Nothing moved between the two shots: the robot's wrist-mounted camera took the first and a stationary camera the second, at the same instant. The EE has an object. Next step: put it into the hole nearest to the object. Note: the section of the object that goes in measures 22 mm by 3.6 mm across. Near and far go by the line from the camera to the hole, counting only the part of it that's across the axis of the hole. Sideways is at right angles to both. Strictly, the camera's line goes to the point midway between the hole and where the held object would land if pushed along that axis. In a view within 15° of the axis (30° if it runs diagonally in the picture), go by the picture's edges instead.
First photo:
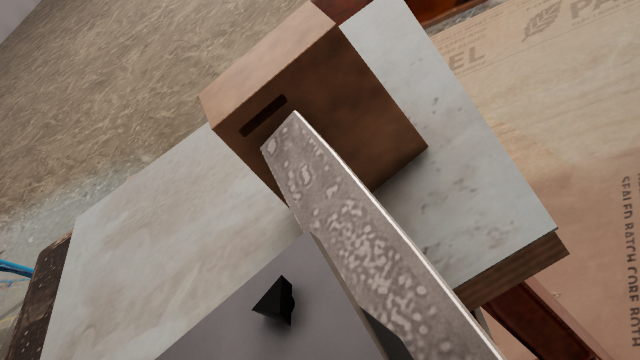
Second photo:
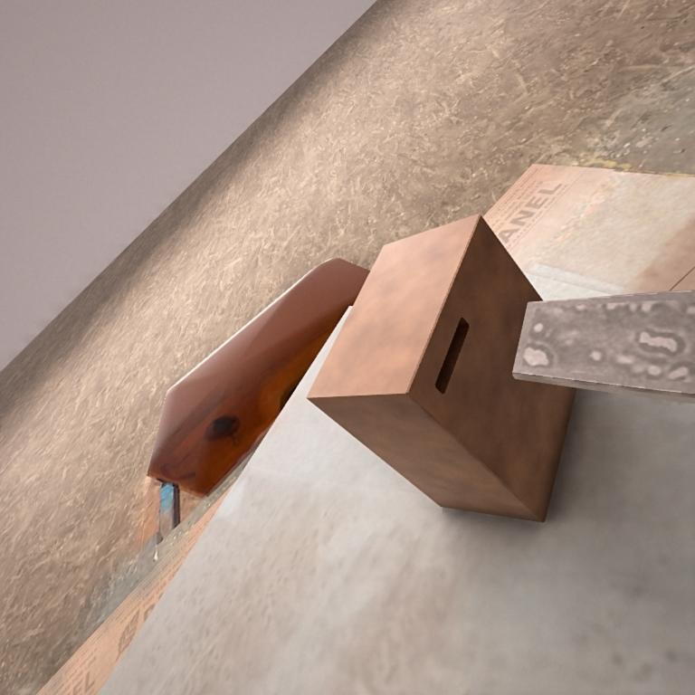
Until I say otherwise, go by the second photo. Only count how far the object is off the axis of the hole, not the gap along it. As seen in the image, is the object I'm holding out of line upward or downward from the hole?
upward

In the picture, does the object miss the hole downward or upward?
It misses upward in the picture.

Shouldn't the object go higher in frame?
No

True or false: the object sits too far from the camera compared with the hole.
True

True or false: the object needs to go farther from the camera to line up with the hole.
False

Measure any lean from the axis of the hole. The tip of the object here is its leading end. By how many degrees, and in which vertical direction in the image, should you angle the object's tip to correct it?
8° down

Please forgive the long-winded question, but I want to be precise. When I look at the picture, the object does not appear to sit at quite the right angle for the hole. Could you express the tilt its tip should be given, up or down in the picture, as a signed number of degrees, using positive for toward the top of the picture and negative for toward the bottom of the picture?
-8°

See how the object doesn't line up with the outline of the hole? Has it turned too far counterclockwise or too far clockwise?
counterclockwise

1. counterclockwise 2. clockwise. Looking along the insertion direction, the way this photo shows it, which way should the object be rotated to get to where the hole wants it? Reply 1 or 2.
2

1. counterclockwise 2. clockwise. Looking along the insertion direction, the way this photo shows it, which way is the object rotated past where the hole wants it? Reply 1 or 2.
1

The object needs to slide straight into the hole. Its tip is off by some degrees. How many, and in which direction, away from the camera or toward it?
11 degrees, toward the camera.

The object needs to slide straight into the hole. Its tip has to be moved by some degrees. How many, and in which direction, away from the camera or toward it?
11 degrees, away from the camera.

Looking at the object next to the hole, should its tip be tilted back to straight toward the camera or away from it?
Its tip should be tilted back away from the camera.
